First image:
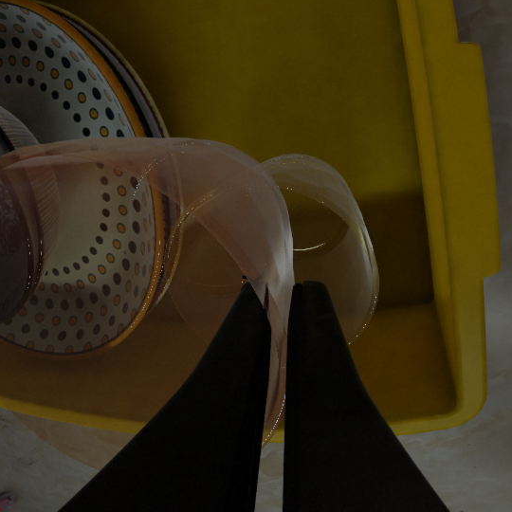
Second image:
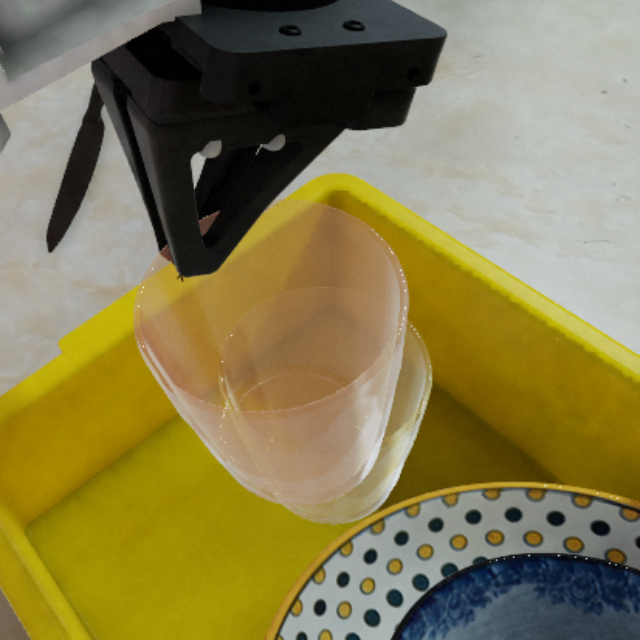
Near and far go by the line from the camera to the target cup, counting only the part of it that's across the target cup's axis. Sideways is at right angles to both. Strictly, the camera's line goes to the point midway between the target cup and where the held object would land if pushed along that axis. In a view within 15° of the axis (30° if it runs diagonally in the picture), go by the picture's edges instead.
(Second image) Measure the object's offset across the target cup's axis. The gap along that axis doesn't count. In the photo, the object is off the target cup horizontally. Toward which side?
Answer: The left side
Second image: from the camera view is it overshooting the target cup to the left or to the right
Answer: to the left
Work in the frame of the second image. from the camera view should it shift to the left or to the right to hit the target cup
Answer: to the right
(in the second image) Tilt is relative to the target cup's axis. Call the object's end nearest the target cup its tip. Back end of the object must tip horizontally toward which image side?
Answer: Right
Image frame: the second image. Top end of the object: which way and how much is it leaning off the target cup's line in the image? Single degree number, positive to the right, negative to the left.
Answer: -3°
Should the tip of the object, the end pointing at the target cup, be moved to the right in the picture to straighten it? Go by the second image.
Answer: No
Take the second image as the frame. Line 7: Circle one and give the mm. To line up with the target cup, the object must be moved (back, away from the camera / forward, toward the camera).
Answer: Back, away from the camera, 31.5 mm
